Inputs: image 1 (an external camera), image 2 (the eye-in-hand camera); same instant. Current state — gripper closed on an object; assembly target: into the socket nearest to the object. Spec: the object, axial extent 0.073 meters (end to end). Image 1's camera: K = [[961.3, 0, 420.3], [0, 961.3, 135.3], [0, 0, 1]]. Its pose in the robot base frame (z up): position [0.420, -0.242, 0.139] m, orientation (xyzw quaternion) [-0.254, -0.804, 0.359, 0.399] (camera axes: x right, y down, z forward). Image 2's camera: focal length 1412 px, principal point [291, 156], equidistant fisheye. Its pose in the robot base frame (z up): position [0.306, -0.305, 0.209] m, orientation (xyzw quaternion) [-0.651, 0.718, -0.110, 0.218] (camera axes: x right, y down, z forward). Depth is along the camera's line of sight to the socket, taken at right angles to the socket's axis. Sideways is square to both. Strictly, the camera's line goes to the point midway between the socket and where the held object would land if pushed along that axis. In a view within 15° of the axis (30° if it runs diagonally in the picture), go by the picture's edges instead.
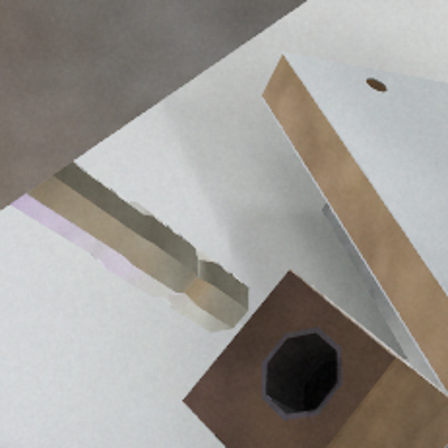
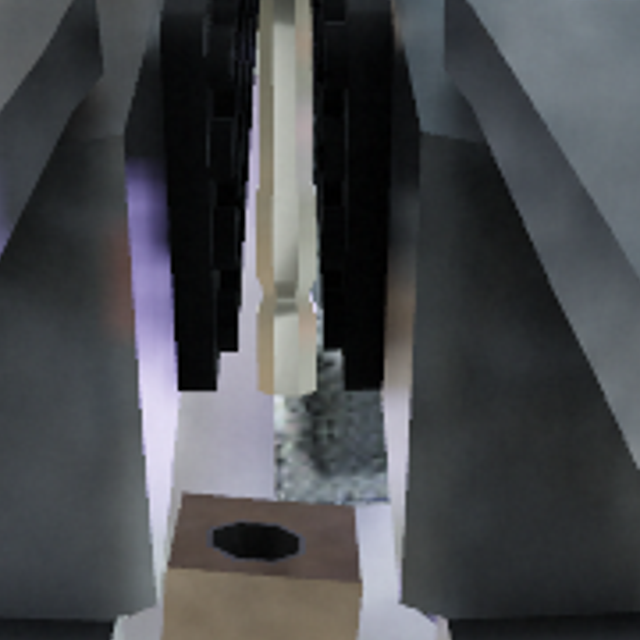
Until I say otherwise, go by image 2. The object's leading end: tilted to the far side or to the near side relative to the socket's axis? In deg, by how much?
Far side, 1 deg

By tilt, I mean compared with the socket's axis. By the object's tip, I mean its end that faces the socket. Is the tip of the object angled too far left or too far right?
Too far right

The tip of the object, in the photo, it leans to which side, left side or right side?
right

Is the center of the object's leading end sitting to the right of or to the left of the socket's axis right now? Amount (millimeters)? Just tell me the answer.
Right, 2 mm

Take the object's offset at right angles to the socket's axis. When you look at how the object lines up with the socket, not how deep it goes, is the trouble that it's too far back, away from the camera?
No

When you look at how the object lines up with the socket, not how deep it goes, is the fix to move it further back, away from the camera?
Yes
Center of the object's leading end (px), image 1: [222, 303]
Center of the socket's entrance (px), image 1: [301, 372]
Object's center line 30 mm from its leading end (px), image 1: [53, 188]
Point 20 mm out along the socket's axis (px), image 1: [213, 319]
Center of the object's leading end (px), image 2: [287, 386]
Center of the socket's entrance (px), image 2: [255, 541]
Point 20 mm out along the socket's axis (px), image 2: [271, 363]
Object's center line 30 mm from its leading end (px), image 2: [284, 92]
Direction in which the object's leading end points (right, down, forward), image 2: [0.01, 0.99, 0.17]
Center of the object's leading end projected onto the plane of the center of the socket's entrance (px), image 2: [272, 548]
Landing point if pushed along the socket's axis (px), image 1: [300, 353]
